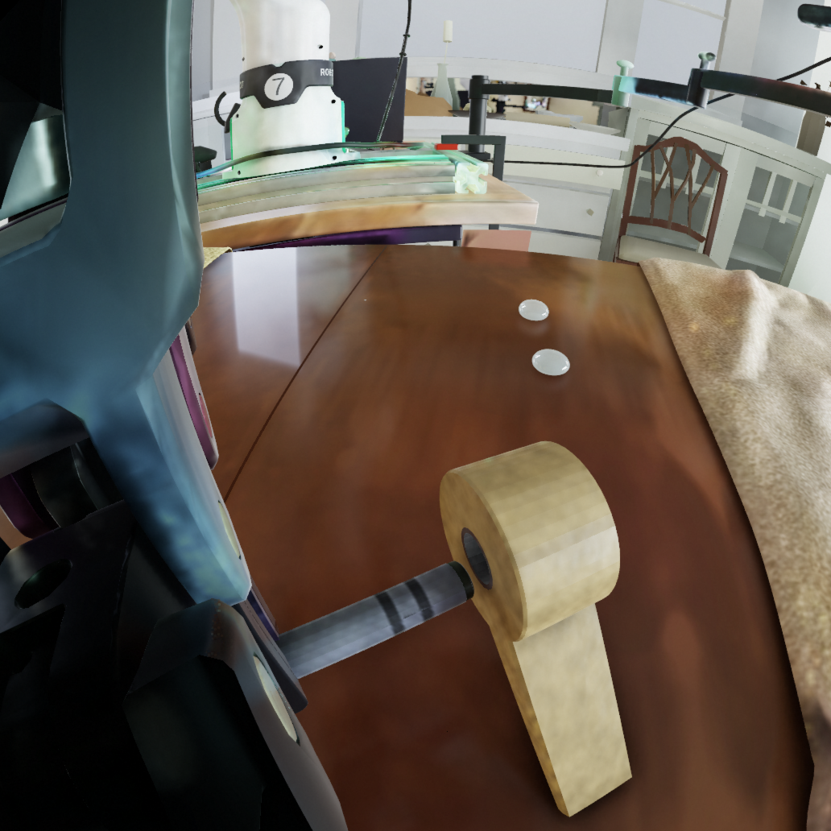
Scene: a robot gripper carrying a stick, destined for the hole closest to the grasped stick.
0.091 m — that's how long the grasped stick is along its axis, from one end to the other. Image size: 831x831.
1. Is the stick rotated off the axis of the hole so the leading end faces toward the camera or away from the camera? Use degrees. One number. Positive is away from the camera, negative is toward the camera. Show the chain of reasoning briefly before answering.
If it were straight, the stick would be seen about 76° from end-on
It's seen about 71° from end-on
Its rear end leans 76 - 71 = 5° toward the camera, so its leading end points away from the camera
Final answer: 5
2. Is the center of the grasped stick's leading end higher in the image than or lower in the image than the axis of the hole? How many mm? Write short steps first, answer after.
Leading end at (464, 578), hole at (476, 558)
Gap along the axis ≈ 3.0 mm
Pushed straight in, it lands at (479, 572)
Its miss has a component of 13.7 px down in the image
Scale that way ≈ 5.5 px/mm
Offset = 13.7 / 5.5 = 2.5 mm
Final answer: Lower, 2.5 mm
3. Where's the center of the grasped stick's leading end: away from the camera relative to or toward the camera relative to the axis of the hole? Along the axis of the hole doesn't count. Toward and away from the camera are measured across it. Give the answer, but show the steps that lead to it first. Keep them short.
Leading end at (464, 578), hole at (476, 558)
Gap along the axis ≈ 3.0 mm
Pushed straight in, it lands at (479, 572)
Its miss has a component of 2.2 px away from the camera
Scale that way ≈ 1.56 px/mm
Offset = 2.2 / 1.56 = 1.4 mm
Final answer: Away
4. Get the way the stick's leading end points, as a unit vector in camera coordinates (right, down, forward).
[0.81, -0.31, 0.50]
